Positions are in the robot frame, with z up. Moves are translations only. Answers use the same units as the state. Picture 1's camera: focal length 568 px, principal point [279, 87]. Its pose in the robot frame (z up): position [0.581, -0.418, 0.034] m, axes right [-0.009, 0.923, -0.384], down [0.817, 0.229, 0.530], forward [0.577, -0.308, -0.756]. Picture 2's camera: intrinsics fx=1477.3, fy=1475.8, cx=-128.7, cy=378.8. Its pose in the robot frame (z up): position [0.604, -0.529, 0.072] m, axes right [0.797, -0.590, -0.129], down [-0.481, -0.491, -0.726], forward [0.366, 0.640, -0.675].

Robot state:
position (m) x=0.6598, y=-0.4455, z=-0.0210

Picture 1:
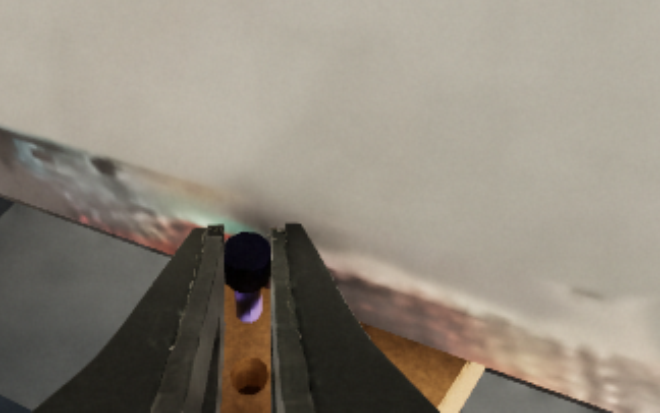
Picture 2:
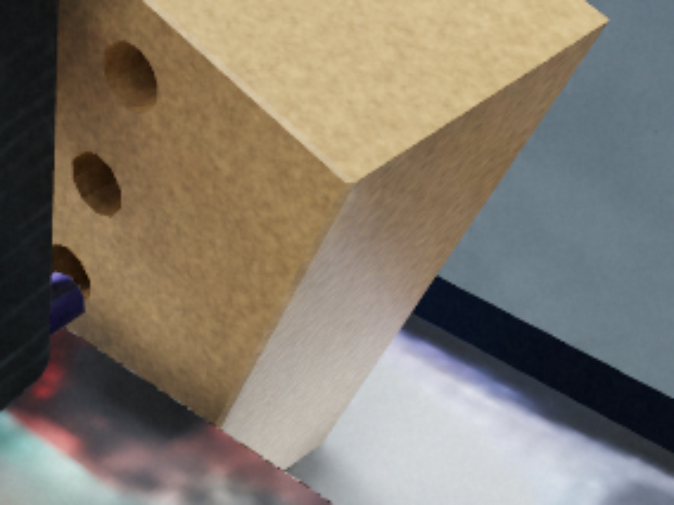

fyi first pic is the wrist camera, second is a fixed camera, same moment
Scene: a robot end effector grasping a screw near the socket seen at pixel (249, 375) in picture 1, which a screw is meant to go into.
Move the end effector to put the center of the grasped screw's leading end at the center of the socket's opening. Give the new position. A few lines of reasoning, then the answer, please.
Now at x=0.6598, y=-0.4455, z=-0.0210
Move by x=0.0068, y=0.0035, z=0.0074
x: 0.6598 + 0.0068 = 0.6666
y: -0.4455 + 0.0035 = -0.4420
z: -0.0210 + 0.0074 = -0.0136
Final answer: x=0.6666, y=-0.4420, z=-0.0136
